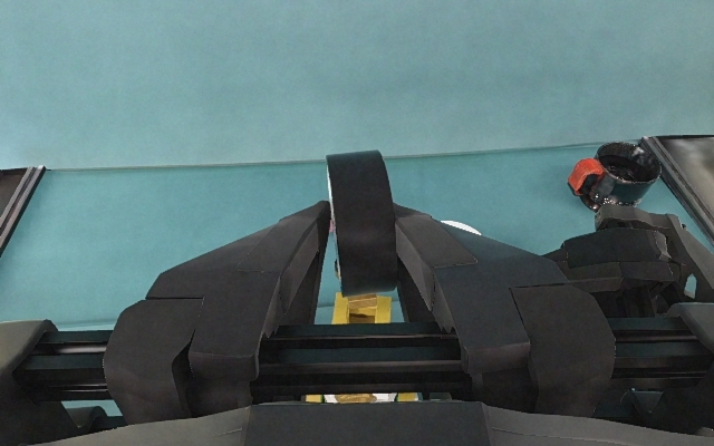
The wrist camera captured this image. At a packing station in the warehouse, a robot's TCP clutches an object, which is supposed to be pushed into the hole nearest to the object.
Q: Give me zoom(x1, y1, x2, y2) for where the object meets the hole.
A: zoom(300, 220, 440, 360)
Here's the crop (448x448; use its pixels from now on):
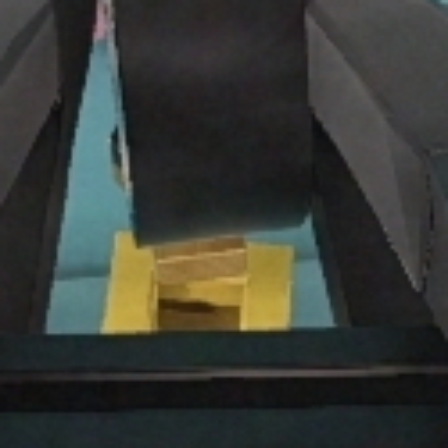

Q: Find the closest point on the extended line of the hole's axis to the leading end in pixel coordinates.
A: (197, 275)

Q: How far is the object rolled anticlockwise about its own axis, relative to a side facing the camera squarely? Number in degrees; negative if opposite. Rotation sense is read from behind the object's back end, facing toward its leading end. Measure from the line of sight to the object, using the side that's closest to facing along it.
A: 7

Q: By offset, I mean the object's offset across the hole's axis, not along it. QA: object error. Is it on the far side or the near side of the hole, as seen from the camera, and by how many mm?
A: Far side, 4.0 mm

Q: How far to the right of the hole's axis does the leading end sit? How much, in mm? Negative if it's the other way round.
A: -0.3

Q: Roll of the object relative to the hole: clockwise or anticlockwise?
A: anticlockwise

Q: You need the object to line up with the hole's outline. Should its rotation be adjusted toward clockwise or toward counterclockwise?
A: It should be adjusted toward clockwise.

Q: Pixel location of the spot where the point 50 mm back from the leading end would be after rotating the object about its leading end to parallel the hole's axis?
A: (200, 22)

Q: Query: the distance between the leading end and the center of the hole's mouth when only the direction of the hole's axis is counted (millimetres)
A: 11.9 mm

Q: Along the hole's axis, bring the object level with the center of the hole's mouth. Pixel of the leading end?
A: (194, 291)

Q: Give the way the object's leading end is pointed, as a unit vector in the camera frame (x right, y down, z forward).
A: [0.02, 0.65, 0.76]

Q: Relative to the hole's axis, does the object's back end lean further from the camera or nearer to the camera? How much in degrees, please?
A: further, 1°

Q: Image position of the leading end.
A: (195, 249)

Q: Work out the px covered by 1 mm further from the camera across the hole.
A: 6.4
